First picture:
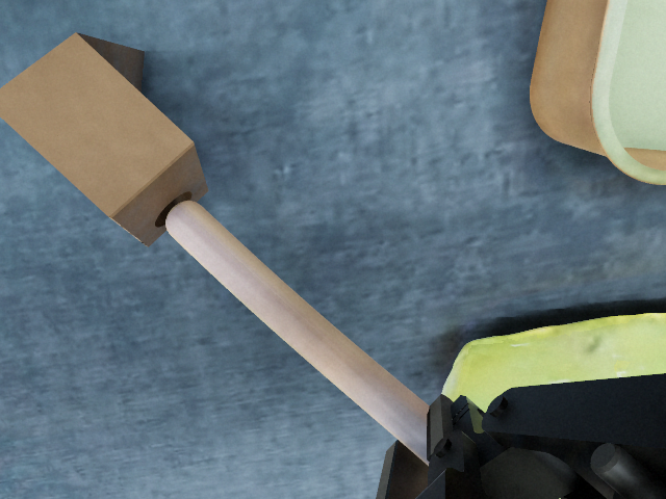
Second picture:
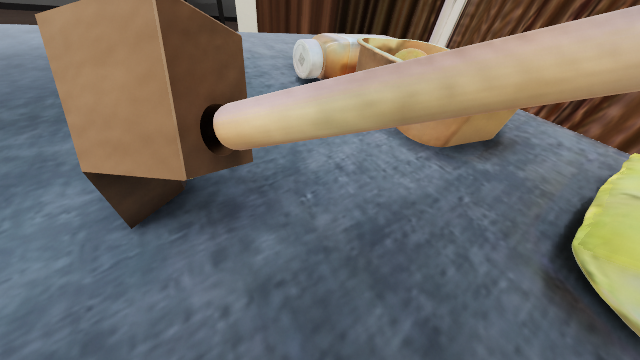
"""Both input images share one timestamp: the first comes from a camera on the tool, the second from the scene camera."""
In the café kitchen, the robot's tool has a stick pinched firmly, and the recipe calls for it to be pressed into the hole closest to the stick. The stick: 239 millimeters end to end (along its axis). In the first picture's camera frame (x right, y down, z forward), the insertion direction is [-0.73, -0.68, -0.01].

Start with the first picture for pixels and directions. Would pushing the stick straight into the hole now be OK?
Not yet. Swing the stick's tail end 8° to the far side, pivoting on its leading end. Then push it straight in.
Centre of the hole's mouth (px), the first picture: (173, 209)
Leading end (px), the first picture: (176, 211)
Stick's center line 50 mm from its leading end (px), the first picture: (278, 302)
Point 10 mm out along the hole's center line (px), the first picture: (194, 228)
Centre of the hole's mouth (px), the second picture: (221, 130)
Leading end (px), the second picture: (225, 129)
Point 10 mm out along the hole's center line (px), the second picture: (246, 130)
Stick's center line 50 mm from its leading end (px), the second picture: (378, 100)
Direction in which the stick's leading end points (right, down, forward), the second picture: [-0.94, 0.07, 0.32]
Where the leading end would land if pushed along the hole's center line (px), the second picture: (221, 129)
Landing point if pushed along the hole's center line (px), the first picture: (173, 209)
